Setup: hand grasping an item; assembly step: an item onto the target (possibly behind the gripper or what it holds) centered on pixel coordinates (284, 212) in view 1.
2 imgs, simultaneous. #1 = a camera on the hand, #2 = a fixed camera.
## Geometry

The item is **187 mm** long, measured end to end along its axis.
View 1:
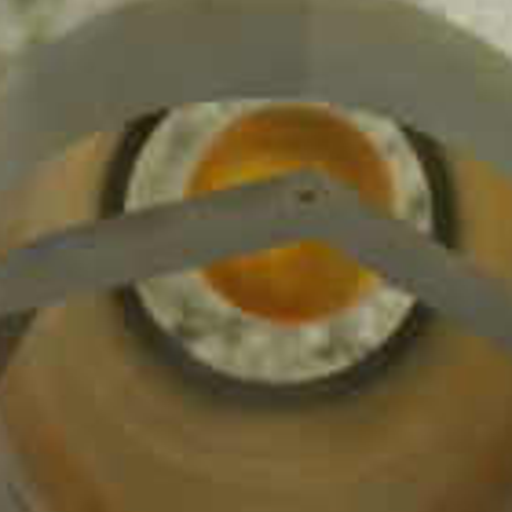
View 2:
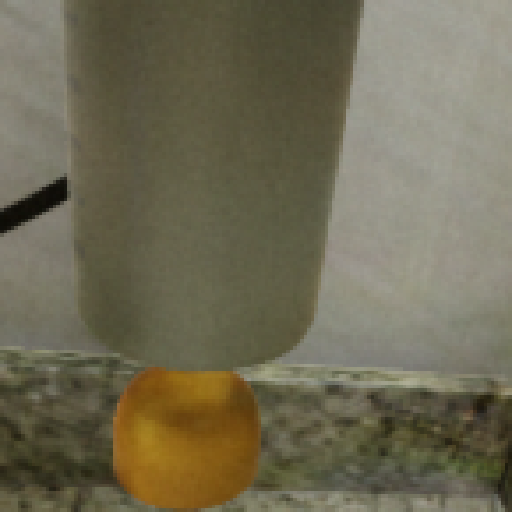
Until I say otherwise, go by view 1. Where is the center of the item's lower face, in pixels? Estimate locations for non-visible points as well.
[277, 223]

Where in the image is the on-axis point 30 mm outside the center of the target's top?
[272, 224]

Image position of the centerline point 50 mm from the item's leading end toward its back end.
[275, 257]

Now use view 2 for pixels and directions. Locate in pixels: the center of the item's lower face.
[198, 310]

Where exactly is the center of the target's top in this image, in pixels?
[196, 380]

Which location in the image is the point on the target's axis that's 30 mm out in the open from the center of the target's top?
[204, 264]

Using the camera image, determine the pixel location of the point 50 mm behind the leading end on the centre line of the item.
[210, 81]

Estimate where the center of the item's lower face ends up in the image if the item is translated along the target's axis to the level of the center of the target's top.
[193, 380]

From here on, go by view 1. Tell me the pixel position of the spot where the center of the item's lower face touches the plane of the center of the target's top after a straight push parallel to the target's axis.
[285, 216]

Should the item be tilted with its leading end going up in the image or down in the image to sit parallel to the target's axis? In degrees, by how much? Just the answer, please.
Down, 1°

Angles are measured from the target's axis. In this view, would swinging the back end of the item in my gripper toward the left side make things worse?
No

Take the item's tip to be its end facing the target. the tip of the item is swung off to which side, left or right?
left

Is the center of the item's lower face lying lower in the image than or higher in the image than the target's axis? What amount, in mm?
Lower, 0.6 mm

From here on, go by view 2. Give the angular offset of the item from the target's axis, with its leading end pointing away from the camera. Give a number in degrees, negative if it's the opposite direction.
+3
